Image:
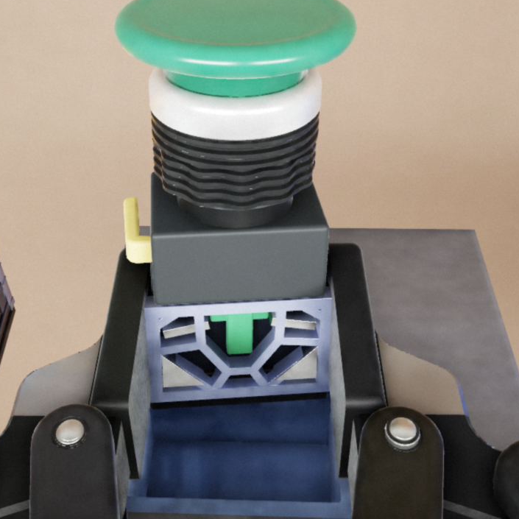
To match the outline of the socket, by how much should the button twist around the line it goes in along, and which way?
Clockwise, 8°.

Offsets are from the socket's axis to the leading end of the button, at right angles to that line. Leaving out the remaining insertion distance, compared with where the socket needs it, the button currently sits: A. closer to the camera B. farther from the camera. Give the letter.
B

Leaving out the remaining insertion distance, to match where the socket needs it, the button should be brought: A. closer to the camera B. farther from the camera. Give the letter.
A

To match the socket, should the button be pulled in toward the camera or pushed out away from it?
Pulled in

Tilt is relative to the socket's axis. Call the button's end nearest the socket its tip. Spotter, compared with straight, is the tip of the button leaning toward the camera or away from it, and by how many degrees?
Toward the camera, 8°

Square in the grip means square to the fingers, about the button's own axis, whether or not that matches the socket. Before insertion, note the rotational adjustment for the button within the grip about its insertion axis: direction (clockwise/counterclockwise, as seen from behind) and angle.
Clockwise, 7°

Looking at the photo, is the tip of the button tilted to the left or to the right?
To the left.
